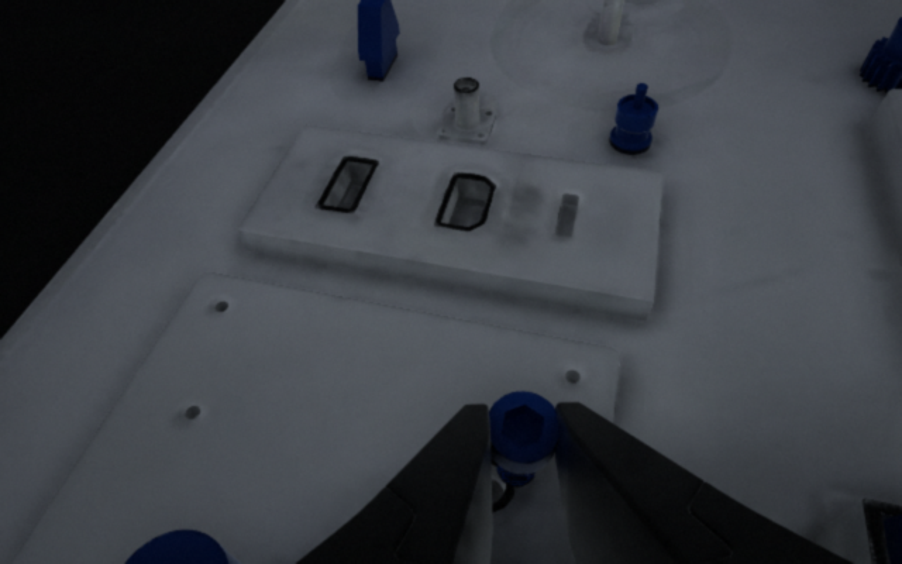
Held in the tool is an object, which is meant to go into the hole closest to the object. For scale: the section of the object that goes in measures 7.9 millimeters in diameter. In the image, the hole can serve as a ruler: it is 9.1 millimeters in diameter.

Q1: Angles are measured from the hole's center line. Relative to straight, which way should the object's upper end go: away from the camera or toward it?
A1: Its upper end should go away from the camera.
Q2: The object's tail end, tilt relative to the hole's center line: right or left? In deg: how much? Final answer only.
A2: Right, 1°
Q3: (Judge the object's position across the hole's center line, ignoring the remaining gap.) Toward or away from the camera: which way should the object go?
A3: Toward the camera
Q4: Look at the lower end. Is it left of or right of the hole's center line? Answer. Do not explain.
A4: Right
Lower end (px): x=516, y=467
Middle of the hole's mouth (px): x=483, y=482
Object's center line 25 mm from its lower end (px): x=522, y=430
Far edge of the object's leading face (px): x=516, y=448
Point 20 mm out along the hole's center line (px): x=483, y=441
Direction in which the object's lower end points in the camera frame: [0.05, 0.51, 0.86]
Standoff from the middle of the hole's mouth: 2.5 mm
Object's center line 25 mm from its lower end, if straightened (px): x=521, y=410
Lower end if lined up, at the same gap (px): x=483, y=478
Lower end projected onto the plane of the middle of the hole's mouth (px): x=515, y=472
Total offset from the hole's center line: 7.1 mm
